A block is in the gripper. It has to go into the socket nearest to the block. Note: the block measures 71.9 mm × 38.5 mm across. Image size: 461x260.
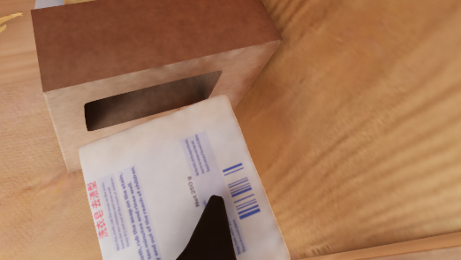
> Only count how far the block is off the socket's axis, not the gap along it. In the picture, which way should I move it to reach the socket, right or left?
right
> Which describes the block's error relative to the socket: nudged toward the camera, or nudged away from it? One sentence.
It's nudged toward the camera.
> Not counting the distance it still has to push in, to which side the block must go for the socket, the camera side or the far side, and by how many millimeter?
To the far side, 11.9 mm.
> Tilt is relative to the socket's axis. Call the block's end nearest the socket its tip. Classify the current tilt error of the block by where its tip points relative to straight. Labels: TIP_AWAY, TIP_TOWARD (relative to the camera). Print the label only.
TIP_TOWARD
